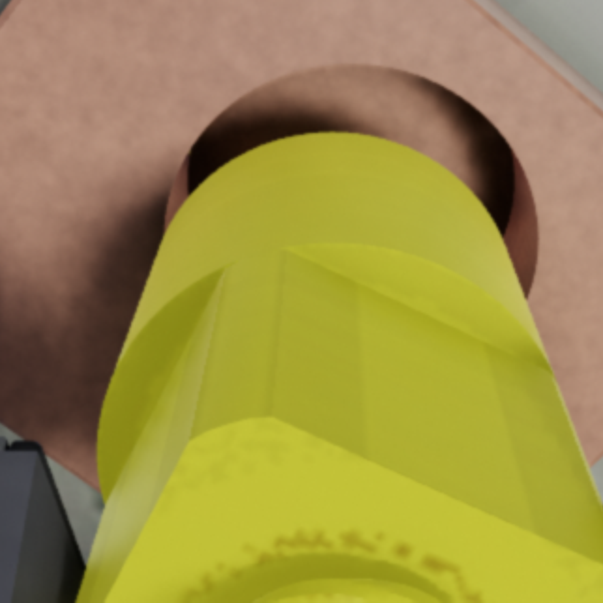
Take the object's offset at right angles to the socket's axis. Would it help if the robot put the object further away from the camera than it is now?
No
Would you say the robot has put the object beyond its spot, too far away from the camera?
Yes
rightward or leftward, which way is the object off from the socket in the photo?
leftward
